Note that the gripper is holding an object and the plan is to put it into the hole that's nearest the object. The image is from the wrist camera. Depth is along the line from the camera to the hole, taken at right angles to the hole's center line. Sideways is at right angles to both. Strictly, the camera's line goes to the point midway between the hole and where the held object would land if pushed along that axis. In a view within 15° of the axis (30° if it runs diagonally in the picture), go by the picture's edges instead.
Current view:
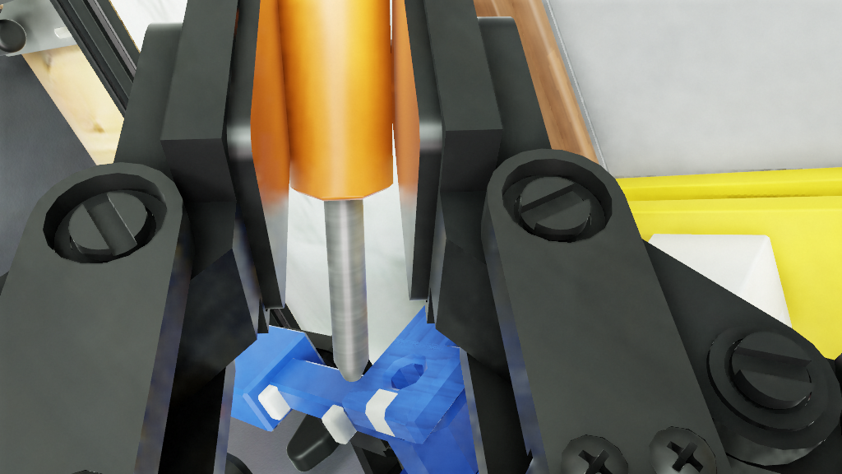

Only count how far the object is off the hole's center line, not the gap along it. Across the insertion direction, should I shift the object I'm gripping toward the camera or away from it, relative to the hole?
I should shift it away from the camera.

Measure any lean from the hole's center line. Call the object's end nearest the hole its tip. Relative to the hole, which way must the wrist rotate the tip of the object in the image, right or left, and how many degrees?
Right, 23.4 degrees

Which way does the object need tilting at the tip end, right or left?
Right
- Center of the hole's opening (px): (404, 372)
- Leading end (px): (352, 377)
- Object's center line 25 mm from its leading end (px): (345, 246)
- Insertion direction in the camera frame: [0.40, 0.80, 0.44]
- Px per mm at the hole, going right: 5.4
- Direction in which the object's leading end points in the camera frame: [0.00, 0.91, 0.42]
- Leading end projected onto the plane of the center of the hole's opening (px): (373, 411)
